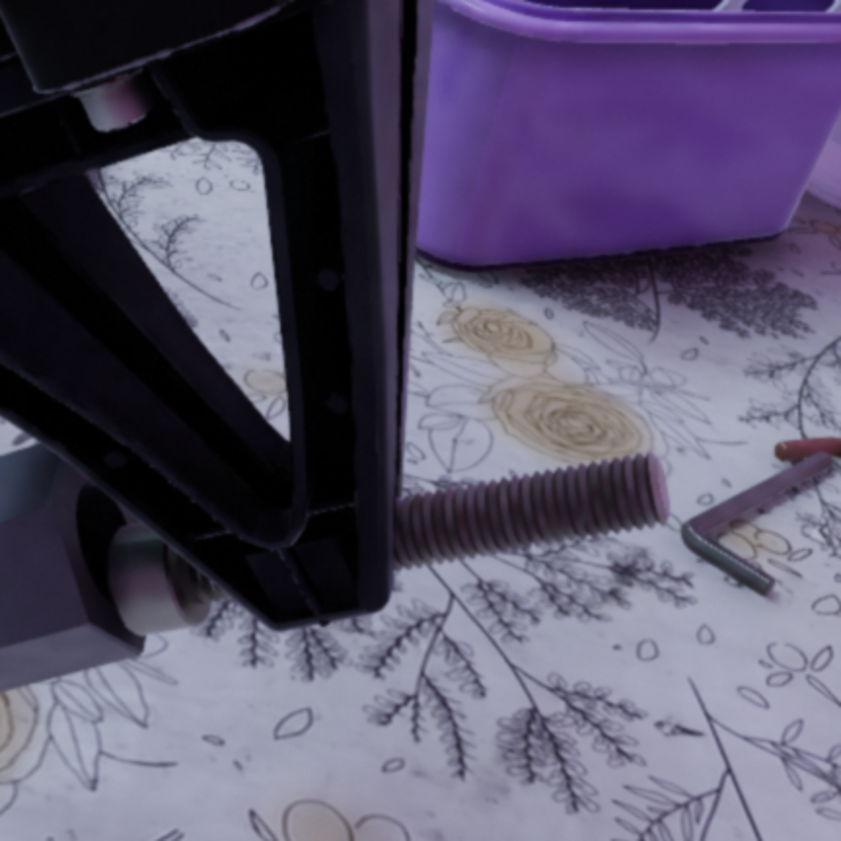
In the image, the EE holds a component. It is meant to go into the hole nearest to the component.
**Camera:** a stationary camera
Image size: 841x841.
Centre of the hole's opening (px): (107, 544)
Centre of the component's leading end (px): (129, 581)
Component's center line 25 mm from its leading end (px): (327, 546)
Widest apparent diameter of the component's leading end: 111 px
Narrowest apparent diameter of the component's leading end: 47 px
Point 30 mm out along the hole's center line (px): (344, 476)
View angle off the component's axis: 65°
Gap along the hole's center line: 1.1 mm
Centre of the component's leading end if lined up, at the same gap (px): (116, 542)
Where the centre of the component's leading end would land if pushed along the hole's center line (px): (121, 584)
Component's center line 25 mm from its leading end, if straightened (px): (325, 526)

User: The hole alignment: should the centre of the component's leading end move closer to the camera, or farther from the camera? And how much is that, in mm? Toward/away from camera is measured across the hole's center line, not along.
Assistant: 0.6 mm closer

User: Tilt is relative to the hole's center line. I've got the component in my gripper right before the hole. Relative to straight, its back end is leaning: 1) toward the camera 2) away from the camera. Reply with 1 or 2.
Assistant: 1

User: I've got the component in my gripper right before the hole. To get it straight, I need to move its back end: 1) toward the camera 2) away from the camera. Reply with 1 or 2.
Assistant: 2

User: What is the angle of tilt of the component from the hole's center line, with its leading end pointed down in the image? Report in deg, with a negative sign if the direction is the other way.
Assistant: -5

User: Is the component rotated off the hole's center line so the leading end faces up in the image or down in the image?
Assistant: Up
